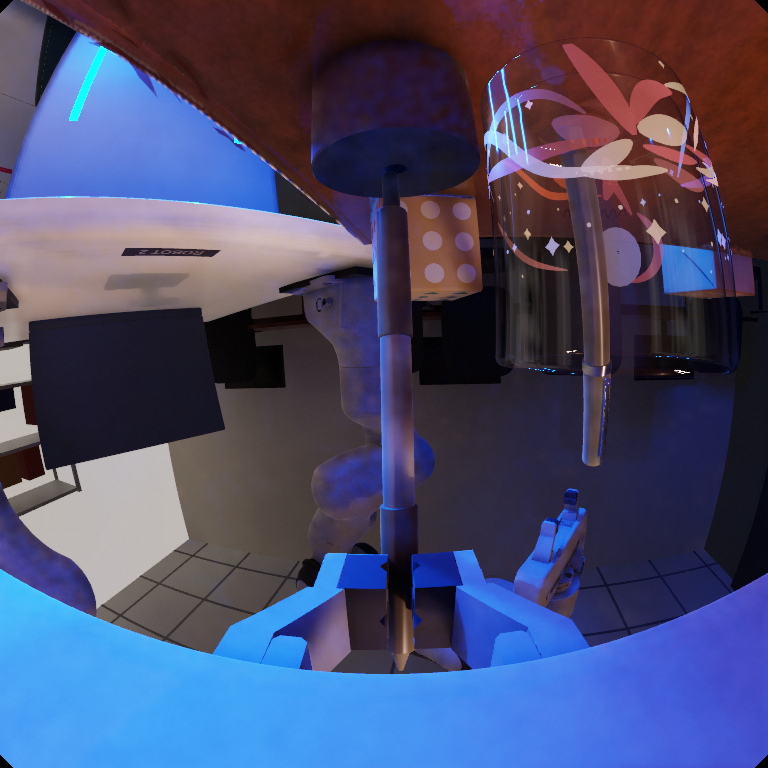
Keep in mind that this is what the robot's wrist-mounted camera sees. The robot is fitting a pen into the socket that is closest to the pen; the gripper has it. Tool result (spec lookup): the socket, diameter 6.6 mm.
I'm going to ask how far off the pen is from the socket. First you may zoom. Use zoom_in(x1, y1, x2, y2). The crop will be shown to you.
zoom_in(320, 150, 440, 270)
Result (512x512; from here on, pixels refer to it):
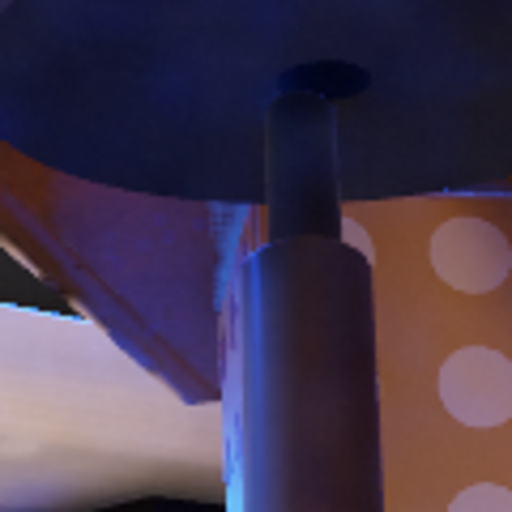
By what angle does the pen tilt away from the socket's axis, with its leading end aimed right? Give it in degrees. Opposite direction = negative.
1
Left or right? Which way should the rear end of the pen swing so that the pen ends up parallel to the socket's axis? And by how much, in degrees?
1 degree right
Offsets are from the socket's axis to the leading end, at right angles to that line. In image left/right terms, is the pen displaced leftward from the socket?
Yes
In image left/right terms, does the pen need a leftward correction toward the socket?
No
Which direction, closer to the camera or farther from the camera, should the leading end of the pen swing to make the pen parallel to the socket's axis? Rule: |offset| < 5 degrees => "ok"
Closer
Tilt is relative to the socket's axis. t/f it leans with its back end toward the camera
true
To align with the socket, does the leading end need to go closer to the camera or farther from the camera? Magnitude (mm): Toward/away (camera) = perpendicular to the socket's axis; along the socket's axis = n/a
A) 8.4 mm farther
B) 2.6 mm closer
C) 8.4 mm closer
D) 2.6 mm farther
B
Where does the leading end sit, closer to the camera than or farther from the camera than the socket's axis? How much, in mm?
2.6 mm farther
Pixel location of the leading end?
(300, 108)
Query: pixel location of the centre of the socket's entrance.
(324, 81)
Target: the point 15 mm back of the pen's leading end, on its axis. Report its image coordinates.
(306, 278)
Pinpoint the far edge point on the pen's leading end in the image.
(301, 129)
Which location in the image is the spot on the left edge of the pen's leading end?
(265, 110)
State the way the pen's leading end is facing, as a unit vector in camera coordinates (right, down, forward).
[-0.02, -0.99, 0.12]
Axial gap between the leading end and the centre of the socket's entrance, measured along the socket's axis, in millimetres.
0.9 mm
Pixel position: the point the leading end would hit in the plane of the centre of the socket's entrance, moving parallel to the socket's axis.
(299, 98)
